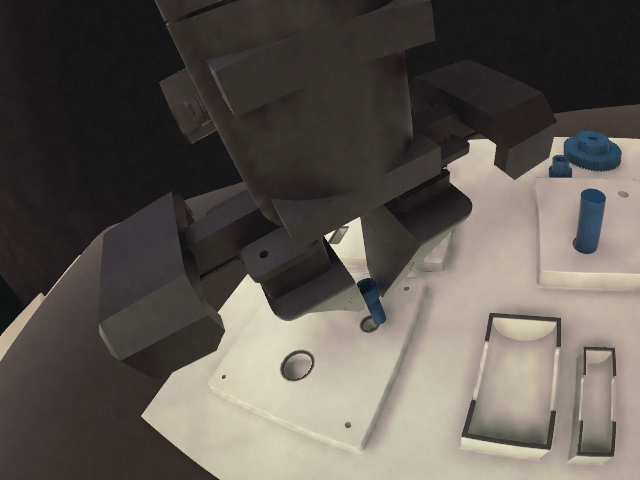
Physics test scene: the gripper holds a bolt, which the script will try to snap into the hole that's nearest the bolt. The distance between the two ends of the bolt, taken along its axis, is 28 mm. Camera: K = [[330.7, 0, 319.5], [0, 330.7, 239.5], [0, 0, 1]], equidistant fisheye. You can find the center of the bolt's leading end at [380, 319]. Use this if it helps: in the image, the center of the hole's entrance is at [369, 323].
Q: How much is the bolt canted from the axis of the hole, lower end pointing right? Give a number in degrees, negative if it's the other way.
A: 2
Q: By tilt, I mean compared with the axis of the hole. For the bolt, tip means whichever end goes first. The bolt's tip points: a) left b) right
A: b
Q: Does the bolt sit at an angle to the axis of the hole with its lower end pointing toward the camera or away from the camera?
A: Toward
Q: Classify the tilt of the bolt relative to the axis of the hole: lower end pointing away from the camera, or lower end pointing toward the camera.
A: Toward
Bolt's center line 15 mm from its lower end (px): [372, 302]
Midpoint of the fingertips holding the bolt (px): [367, 299]
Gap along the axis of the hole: 1.2 mm
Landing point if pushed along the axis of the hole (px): [380, 320]
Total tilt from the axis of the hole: 6°
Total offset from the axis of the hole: 6.4 mm
